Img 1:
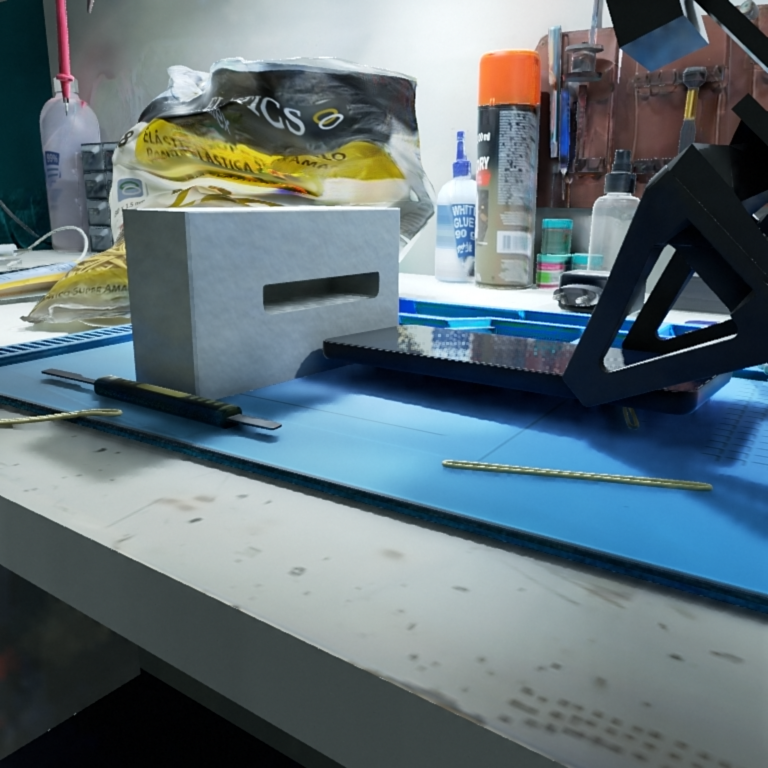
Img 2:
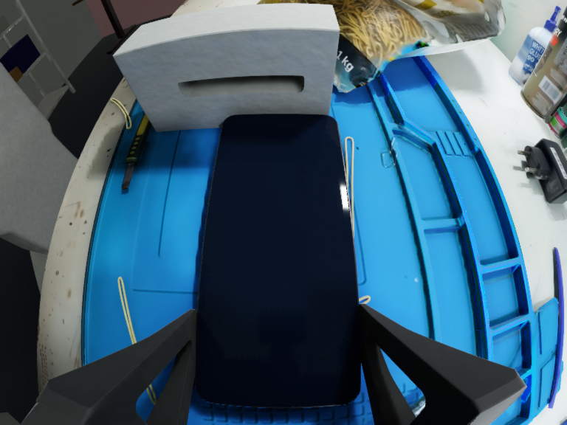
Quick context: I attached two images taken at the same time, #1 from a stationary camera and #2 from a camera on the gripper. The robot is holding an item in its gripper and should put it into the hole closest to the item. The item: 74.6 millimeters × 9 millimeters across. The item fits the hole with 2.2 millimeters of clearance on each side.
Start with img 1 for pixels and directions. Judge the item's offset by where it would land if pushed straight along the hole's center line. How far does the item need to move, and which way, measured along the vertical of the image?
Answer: 20.1 mm toward the top

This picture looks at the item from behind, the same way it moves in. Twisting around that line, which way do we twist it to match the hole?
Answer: Counterclockwise.

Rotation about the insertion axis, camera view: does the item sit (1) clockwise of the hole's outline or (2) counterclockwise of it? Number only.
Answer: 1

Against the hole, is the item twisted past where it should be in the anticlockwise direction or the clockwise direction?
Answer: clockwise

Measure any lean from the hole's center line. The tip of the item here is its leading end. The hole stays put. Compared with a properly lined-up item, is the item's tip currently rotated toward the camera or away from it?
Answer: The tip is rotated 2.9° toward the camera.

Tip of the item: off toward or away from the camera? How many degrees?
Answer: Toward, 2.9°

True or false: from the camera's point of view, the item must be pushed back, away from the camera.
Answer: False

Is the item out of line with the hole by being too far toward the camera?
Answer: No

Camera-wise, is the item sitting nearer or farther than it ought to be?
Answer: farther
